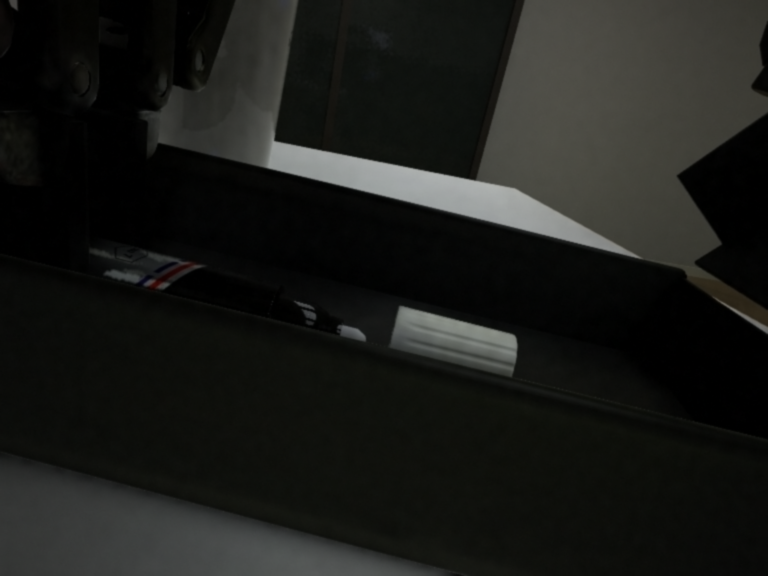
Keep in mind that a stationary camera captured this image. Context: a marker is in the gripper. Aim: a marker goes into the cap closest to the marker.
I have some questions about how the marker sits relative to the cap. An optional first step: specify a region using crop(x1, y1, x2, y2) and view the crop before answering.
crop(240, 270, 450, 480)
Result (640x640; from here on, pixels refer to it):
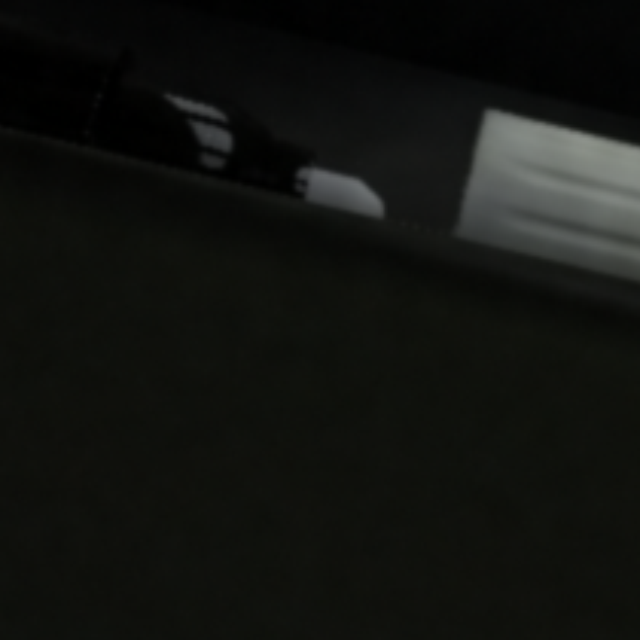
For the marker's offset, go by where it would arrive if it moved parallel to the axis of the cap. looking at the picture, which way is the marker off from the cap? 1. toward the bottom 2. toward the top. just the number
1
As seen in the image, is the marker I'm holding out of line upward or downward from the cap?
downward
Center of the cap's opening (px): x=462, y=194
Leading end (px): x=385, y=215
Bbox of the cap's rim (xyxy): [444, 120, 480, 268]
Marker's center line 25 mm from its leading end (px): x=55, y=132
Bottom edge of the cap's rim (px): x=444, y=269
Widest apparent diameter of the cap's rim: 152 px
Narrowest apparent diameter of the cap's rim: 2 px
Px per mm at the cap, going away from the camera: 0.2
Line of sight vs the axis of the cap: 90°
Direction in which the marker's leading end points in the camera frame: [0.97, 0.25, 0.04]
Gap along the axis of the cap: 5.2 mm
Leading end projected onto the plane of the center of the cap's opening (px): x=453, y=232
